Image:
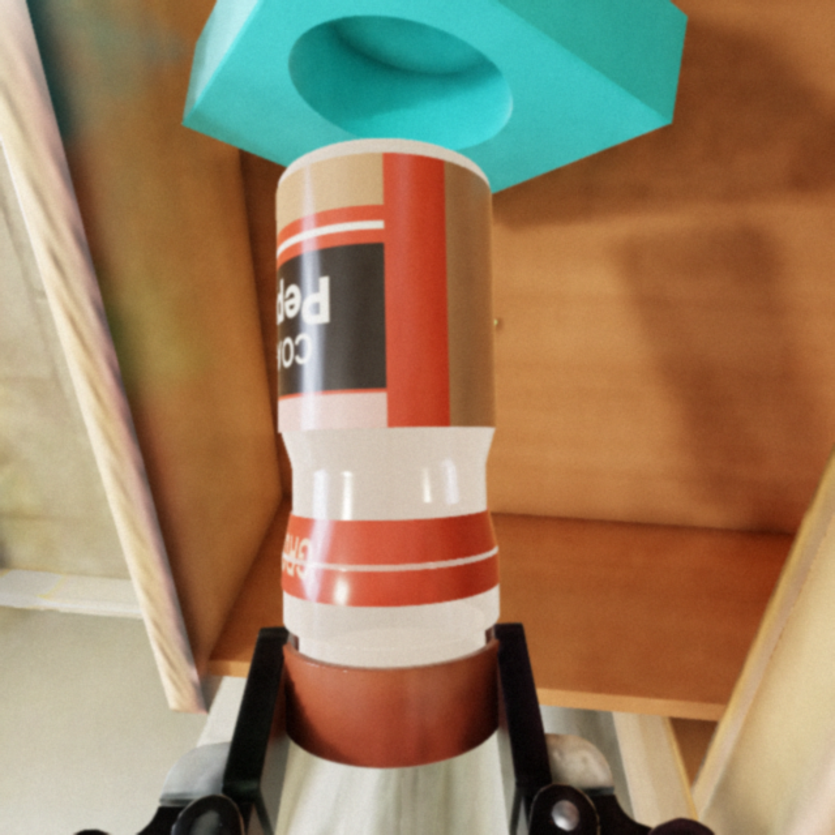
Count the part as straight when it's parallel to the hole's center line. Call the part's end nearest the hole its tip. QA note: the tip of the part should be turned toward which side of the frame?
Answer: Right
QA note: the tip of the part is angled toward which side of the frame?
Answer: Left
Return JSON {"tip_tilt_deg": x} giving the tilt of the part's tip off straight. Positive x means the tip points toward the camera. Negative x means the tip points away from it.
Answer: {"tip_tilt_deg": -2}
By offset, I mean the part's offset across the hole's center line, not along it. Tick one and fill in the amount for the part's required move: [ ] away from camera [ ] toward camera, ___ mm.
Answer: Away from camera, 2.4 mm
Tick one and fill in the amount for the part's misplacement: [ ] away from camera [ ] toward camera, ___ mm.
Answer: Toward camera, 2.4 mm
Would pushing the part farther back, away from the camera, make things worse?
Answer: No
